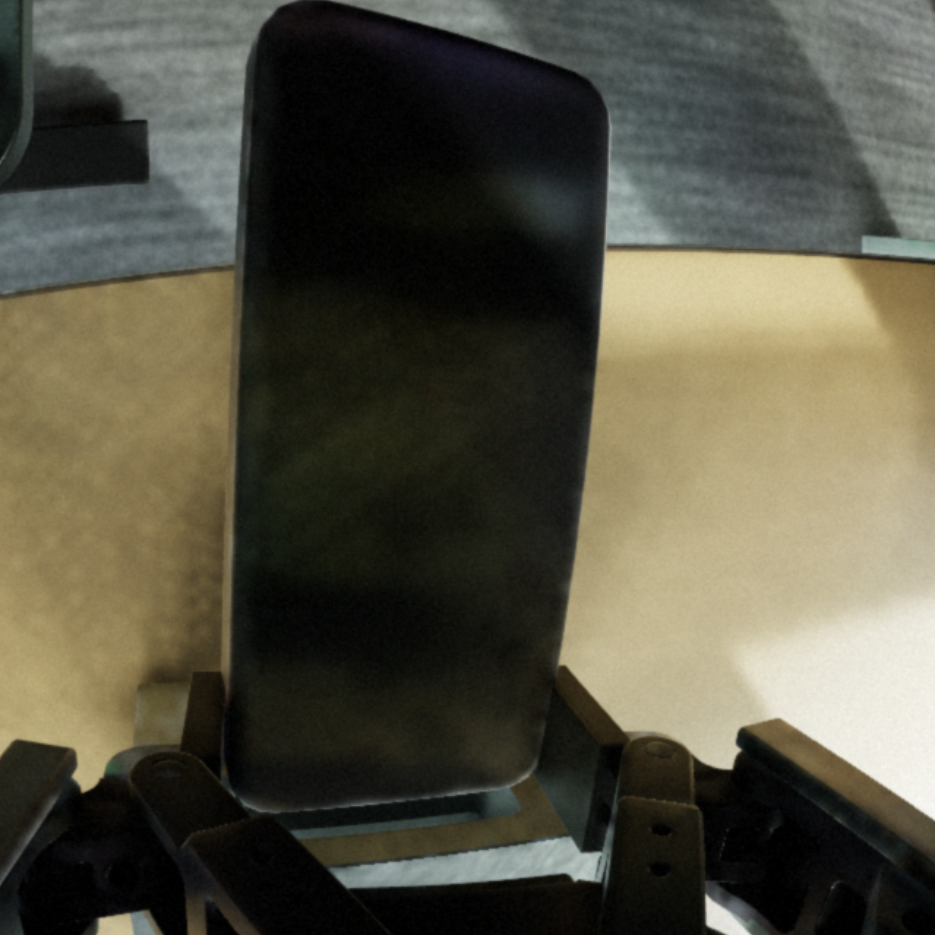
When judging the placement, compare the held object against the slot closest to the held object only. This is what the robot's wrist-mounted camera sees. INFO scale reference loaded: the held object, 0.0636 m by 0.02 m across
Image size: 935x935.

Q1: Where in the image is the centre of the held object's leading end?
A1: (377, 779)
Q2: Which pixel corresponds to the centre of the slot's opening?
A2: (365, 798)
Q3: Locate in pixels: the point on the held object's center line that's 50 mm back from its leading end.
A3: (398, 552)
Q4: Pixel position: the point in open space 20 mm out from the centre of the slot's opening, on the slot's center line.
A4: (369, 724)
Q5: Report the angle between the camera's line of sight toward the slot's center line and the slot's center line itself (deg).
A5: 52 degrees
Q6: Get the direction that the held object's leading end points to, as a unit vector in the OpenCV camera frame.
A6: [-0.04, 0.94, 0.33]
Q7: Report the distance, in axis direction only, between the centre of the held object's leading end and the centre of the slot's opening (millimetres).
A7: 12.3 mm
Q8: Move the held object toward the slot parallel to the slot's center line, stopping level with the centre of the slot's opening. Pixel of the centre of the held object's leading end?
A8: (374, 824)
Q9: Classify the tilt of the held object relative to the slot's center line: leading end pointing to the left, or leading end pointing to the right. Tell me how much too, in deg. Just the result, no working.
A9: Left, 1 degree
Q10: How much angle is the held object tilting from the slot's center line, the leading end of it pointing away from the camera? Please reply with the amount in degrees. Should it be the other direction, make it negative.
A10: 0
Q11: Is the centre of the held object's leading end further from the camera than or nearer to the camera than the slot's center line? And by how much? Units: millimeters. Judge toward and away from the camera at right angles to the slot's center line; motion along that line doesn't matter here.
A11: Nearer, 9.1 mm
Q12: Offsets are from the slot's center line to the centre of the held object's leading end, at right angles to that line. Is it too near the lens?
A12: Yes
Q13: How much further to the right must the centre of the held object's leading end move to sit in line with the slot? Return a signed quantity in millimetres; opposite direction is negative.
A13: -2.4
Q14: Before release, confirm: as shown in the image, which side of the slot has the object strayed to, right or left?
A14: Right
